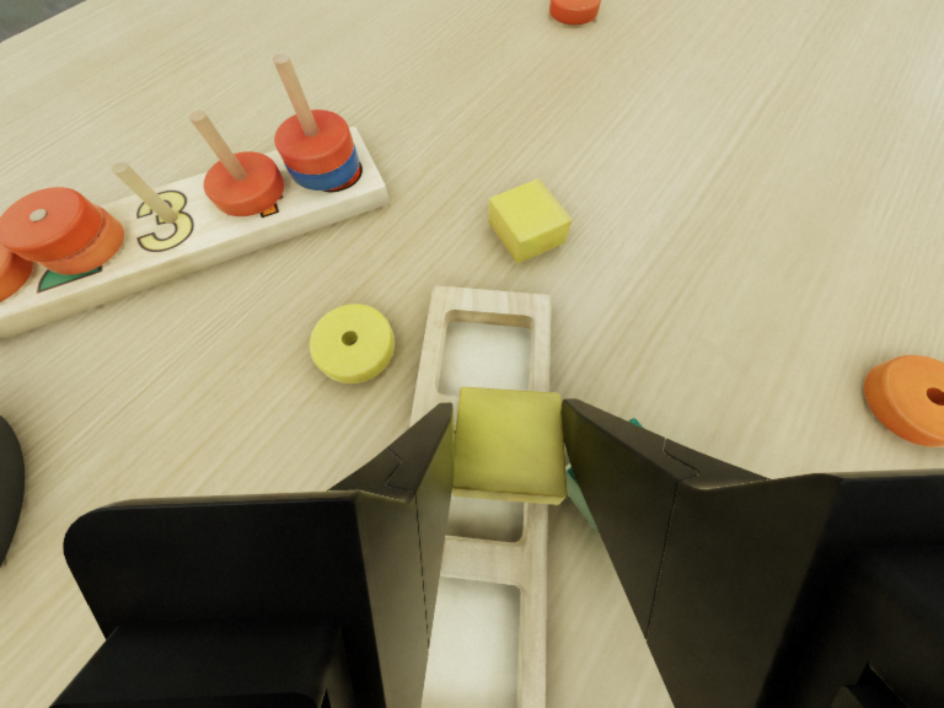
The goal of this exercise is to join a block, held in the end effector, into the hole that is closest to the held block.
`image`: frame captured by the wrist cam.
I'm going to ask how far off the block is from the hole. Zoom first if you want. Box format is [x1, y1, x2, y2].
[370, 350, 630, 610]
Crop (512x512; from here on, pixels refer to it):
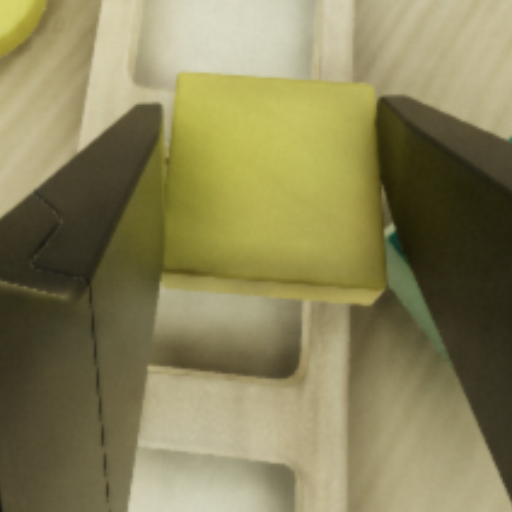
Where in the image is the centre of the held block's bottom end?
[268, 194]
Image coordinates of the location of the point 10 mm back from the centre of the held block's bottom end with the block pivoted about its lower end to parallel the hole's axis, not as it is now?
[272, 184]
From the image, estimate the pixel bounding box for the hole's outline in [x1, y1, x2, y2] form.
[81, 140, 317, 390]
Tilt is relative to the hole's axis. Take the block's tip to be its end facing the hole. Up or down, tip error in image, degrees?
Down 11°
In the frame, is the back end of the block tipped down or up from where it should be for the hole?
up
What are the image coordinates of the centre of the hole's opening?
[205, 256]
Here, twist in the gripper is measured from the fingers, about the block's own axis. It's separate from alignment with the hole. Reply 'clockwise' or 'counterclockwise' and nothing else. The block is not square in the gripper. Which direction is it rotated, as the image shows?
clockwise
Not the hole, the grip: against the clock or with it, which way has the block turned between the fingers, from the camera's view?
with
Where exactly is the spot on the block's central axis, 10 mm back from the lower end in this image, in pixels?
[273, 171]
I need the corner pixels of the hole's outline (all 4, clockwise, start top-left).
[115, 140], [317, 160], [308, 390], [81, 363]
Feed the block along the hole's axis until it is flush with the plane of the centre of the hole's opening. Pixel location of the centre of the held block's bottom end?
[259, 212]
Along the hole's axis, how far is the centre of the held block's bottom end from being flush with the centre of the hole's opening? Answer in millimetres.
Unclear when looking along the axis: roughly 16 to 31 mm. A look from the side would help.
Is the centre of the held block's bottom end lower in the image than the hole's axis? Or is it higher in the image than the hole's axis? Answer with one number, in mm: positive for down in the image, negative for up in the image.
-7.9
